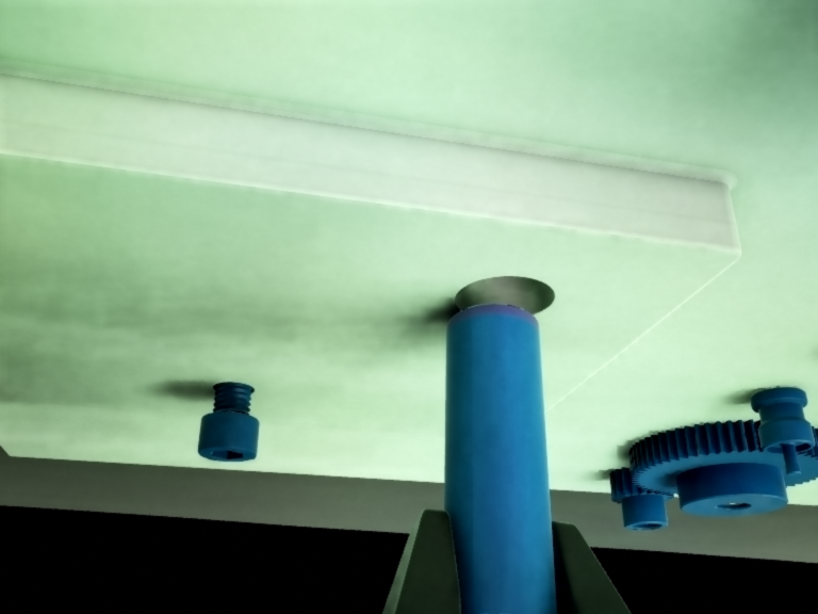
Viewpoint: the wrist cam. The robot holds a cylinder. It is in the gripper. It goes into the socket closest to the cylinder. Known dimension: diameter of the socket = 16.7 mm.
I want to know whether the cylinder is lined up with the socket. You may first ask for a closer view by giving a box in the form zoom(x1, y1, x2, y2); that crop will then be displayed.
zoom(230, 104, 740, 614)
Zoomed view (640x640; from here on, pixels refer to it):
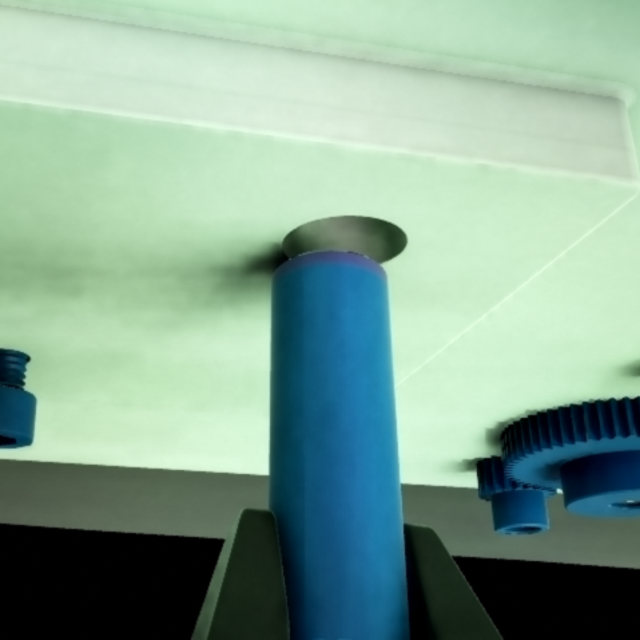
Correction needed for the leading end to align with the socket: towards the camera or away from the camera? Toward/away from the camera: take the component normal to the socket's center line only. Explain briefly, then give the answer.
Leading end at x=329, y=278, socket at x=344, y=245
Gap along the axis ≈ 3.6 mm
Pushed straight in, it lands at x=328, y=255
Its miss has a component of 9.3 px away from the camera
Scale that way ≈ 3.12 px/mm
Offset = 9.3 / 3.12 = 3.0 mm
So: towards
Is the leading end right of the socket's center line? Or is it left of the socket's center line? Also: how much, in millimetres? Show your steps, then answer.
Leading end at x=329, y=278, socket at x=344, y=245
Gap along the axis ≈ 3.6 mm
Pushed straight in, it lands at x=328, y=255
Its miss has a component of 16.3 px left
Scale that way ≈ 7.28 px/mm
Offset = 16.3 / 7.28 = 2.2 mm
So: left, 2.2 mm
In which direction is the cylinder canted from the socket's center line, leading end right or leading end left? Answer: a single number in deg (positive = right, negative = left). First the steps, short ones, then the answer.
Leading end at x=329, y=278
30 mm back along its center line: x=334, y=490
If it were straight, that would be at x=338, y=498
The difference has a component of 3.3 px left
At about 8.14 px/mm, that's 3.3 / 8.14 = 0.4 mm
Its tail end leans asin(0.4 / 30) = 1° that way, so its leading end points right
So: 1
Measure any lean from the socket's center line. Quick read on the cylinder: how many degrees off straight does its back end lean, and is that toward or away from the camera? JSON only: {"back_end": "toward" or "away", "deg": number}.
{"back_end": "toward", "deg": 7}
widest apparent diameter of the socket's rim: 123 px
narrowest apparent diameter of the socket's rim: 54 px
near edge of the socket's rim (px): x=343, y=216
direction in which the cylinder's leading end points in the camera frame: [0.04, -0.85, 0.53]
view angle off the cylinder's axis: 59 degrees
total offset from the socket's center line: 3.7 mm
